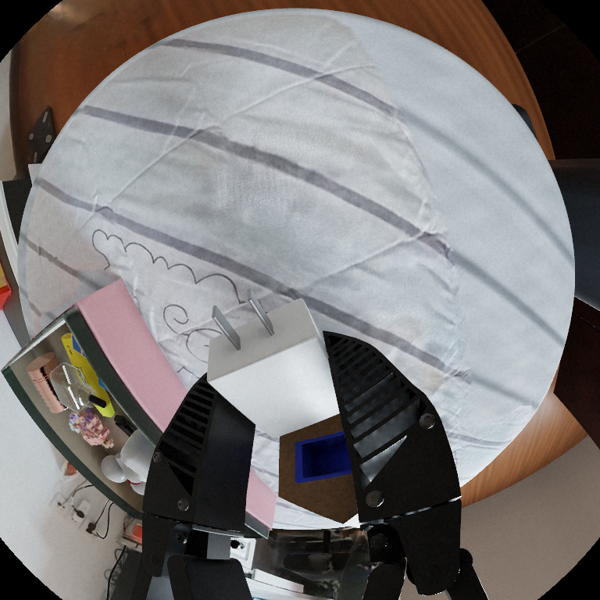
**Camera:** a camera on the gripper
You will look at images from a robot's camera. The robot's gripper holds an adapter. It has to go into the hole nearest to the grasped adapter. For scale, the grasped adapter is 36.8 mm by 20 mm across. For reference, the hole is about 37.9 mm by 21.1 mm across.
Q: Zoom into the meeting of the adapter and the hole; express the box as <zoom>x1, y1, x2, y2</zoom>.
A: <zoom>140, 290, 440, 590</zoom>
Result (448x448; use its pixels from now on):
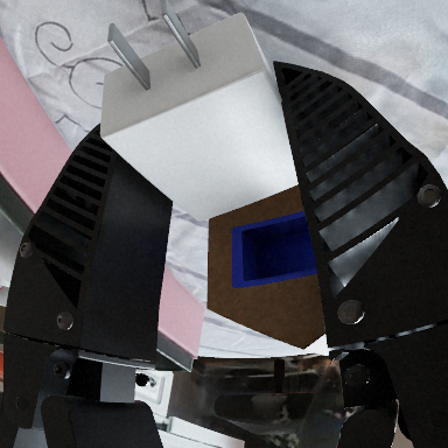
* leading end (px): (249, 174)
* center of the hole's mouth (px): (292, 245)
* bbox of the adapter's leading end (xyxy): [189, 124, 319, 223]
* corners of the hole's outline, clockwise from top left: (241, 230), (339, 206), (349, 258), (243, 281)
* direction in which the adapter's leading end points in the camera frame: [0.36, 0.73, 0.58]
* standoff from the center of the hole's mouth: 38.6 mm
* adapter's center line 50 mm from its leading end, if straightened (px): (157, 53)
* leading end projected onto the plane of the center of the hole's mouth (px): (291, 224)
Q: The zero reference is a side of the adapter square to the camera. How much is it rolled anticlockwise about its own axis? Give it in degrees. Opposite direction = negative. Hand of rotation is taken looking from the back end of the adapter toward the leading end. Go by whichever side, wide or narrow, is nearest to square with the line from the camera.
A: -18
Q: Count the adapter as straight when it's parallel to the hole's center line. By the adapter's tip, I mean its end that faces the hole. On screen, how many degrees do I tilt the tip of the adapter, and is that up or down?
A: 4°, down
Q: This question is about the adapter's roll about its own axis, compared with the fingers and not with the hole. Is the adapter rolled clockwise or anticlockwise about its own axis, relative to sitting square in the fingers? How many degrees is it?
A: anticlockwise, 11°
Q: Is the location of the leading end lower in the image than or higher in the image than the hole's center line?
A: higher
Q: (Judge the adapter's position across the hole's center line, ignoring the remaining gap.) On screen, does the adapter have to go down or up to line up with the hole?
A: Down
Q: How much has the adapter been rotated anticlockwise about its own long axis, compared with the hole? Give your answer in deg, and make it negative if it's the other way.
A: 10
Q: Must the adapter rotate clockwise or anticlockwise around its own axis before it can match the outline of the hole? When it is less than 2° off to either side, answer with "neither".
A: clockwise
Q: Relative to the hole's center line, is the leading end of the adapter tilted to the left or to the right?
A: left
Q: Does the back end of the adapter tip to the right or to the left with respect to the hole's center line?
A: right
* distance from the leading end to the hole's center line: 8.7 mm
